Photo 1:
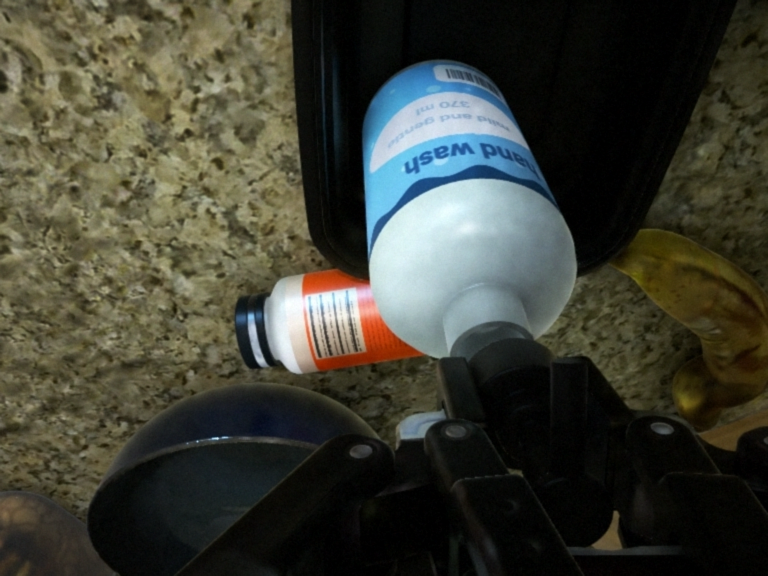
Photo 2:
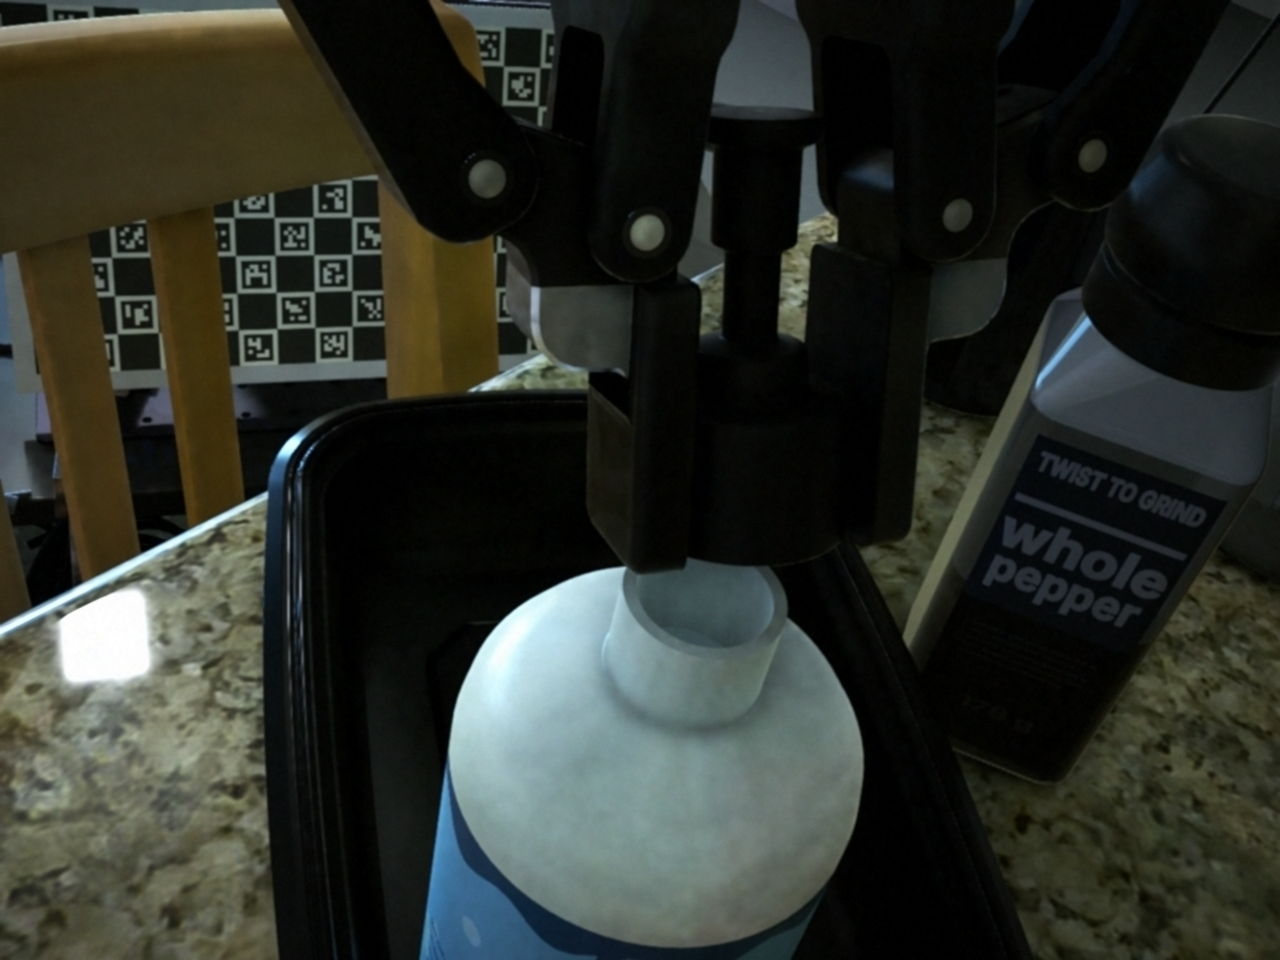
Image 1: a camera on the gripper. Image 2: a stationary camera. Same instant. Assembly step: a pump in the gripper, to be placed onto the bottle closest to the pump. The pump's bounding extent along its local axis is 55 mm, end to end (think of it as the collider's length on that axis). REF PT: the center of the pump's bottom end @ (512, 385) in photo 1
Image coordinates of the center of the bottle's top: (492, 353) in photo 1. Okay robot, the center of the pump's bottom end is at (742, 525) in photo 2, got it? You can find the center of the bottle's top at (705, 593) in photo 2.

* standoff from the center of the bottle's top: 12.8 mm
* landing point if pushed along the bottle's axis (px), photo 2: (722, 589)
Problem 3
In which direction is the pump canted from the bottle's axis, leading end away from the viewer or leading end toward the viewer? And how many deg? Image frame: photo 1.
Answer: 21.8 deg away
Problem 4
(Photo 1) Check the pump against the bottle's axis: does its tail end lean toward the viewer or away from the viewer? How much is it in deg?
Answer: 21.8 deg toward
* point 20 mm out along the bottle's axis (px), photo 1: (507, 408)
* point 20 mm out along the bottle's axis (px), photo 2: (736, 491)
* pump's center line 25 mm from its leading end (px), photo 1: (533, 433)
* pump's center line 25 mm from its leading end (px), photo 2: (750, 349)
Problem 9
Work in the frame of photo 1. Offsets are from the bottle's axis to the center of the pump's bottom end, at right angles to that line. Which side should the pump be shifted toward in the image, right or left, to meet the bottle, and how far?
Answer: Left, 2.8 mm
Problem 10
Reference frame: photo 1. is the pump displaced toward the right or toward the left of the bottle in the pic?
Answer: toward the right
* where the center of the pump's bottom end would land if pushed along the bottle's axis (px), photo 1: (502, 351)
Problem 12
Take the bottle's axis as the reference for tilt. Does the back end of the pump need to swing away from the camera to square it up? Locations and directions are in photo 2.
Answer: No
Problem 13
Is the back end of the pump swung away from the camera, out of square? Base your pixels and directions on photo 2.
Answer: Yes
